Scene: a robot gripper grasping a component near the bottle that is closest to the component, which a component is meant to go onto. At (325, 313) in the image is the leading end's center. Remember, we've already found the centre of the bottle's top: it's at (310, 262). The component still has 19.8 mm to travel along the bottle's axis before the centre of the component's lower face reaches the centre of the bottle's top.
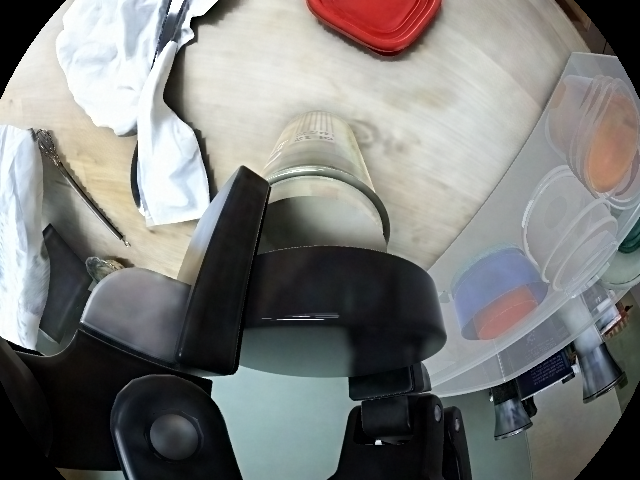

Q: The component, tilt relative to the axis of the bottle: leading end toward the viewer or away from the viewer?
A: toward
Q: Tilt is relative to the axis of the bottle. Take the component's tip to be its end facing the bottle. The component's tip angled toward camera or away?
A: toward
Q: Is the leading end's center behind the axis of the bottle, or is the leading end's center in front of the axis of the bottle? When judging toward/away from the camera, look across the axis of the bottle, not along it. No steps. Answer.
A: in front
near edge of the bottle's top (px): (310, 195)
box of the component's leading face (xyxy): [213, 244, 436, 343]
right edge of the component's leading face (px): (427, 310)
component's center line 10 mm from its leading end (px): (325, 356)
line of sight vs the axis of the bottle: 47°
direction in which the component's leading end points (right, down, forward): [0.01, -0.76, 0.65]
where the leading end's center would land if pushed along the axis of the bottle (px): (325, 252)
